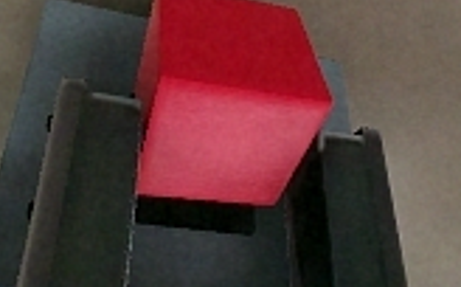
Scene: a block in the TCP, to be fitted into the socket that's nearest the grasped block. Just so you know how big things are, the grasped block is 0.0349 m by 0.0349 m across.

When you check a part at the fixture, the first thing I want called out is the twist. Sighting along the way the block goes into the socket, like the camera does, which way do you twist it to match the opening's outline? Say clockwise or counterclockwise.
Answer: clockwise

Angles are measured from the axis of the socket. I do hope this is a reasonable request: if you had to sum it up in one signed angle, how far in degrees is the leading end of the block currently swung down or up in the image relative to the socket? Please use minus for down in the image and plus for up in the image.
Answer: -17°

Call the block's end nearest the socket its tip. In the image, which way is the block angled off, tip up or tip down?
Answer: Tip down

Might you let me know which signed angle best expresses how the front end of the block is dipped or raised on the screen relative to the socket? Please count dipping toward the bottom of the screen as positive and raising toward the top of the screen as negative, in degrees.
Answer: +17°
